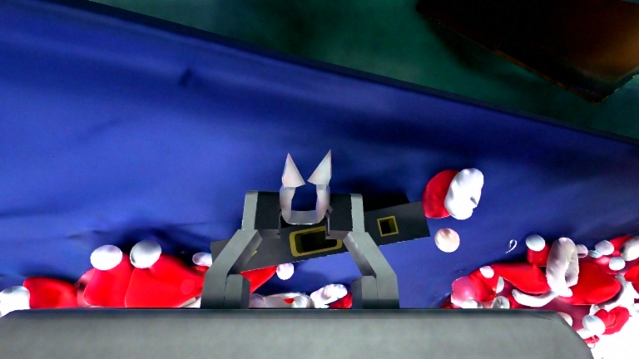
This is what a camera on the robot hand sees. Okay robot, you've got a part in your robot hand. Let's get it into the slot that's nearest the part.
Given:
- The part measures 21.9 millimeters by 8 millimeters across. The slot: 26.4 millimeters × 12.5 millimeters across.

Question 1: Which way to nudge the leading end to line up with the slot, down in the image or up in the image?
Down
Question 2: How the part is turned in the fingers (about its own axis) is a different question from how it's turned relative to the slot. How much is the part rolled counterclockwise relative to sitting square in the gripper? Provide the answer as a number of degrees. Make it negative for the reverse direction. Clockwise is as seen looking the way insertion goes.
+2
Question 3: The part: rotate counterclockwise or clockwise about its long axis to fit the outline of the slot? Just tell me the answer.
Counterclockwise
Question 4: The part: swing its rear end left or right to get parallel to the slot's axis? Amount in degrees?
11° left
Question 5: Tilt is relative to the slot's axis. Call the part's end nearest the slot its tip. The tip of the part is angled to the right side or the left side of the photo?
It is angled to the left side.
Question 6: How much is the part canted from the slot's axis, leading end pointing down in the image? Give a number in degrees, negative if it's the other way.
+5
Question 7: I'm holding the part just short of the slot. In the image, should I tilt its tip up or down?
Up
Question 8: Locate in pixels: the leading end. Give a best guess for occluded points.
[302, 217]
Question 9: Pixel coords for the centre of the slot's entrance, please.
[315, 240]
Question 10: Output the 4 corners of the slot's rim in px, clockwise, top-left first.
[293, 234], [333, 226], [337, 246], [296, 253]
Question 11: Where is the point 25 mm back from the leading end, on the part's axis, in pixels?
[303, 209]
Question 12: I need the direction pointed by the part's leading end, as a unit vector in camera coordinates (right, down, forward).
[-0.08, 0.31, 0.95]
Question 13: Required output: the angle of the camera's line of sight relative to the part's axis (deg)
10
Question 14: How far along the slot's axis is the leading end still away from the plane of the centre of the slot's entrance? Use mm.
Hard to tell when looking along the axis: about 10 to 29 mm. A side view would settle it.
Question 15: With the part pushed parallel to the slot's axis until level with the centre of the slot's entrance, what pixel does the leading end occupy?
[306, 220]
